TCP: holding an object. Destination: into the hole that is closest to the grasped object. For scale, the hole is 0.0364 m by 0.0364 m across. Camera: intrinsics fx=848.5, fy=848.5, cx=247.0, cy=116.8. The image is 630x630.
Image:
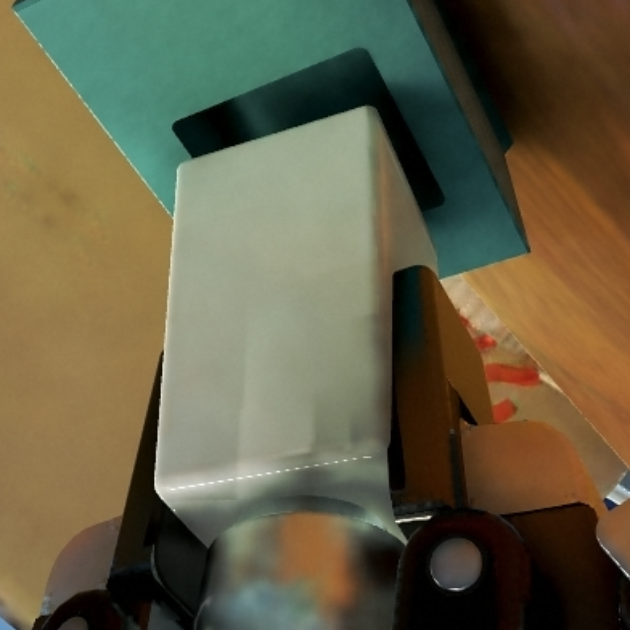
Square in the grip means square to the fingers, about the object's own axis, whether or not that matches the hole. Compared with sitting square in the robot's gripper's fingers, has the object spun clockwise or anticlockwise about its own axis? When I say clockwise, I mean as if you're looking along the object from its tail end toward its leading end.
clockwise
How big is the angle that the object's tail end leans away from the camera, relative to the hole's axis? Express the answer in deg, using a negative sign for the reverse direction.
1.2
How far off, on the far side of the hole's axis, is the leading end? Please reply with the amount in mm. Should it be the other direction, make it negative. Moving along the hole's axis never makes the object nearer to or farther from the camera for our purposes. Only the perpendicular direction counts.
5.3
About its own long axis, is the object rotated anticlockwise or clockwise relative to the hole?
clockwise
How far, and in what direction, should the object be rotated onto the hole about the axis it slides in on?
4.7 degrees counterclockwise
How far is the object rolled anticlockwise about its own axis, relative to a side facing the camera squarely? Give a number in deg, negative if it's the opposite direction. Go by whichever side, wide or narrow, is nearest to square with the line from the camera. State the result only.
21.3
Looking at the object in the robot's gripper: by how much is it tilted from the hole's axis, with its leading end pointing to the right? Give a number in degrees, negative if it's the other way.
-0.9
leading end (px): (310,205)
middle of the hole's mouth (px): (310,164)
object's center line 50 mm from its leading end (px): (310,476)
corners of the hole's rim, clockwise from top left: (168,124), (364,44), (448,203), (267,262)
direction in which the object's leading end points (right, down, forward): [0.06, -0.60, 0.80]
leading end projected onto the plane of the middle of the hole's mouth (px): (310,187)
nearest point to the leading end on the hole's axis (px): (310,182)
